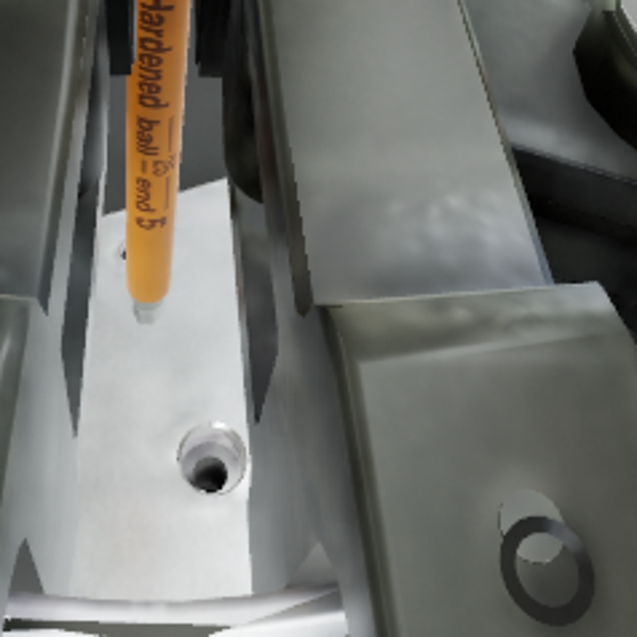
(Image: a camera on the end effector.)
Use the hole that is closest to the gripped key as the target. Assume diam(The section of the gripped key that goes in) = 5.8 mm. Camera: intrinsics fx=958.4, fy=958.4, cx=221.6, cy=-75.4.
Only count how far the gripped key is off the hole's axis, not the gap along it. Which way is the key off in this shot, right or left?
It's off to the left.
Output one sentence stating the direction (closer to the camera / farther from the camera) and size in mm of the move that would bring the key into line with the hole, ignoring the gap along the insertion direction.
Move it 11.1 mm closer to the camera.
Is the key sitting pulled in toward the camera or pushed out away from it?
Pushed out away from the camera, 11.1 mm.
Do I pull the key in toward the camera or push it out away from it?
Pull it in toward the camera, 11.1 mm.
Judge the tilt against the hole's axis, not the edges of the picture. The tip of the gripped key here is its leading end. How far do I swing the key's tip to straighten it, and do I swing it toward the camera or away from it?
5°, toward the camera
